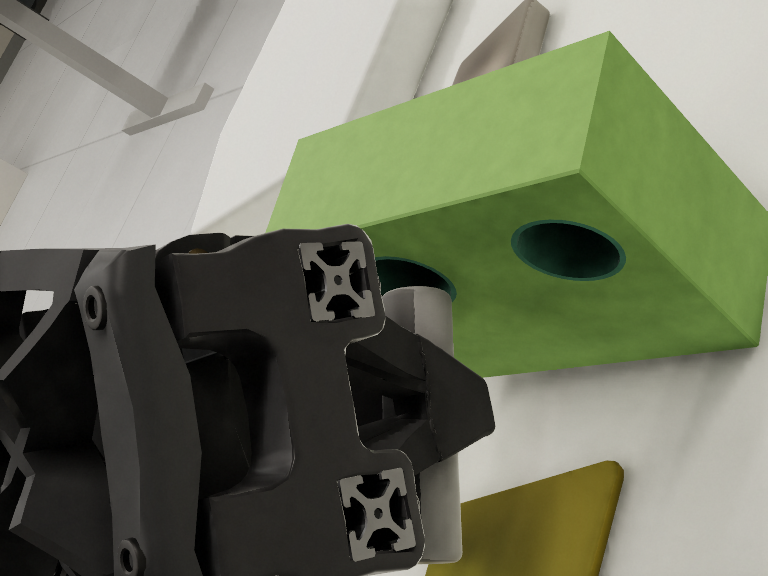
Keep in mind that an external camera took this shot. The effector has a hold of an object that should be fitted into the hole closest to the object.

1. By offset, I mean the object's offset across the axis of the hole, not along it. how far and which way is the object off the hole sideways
2.6 mm right
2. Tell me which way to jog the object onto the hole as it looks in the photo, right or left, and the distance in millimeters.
Left, 2.6 millimeters
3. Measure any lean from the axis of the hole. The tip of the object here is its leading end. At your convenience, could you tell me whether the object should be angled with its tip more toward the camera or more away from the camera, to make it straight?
Away
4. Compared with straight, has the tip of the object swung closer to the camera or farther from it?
closer
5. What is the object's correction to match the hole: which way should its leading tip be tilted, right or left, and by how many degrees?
Right, 17 degrees
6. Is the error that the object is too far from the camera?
No
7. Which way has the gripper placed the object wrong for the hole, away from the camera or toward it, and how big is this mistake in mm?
Toward the camera, 7.5 mm.
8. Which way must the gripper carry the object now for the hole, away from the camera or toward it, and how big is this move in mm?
Away from the camera, 7.5 mm.
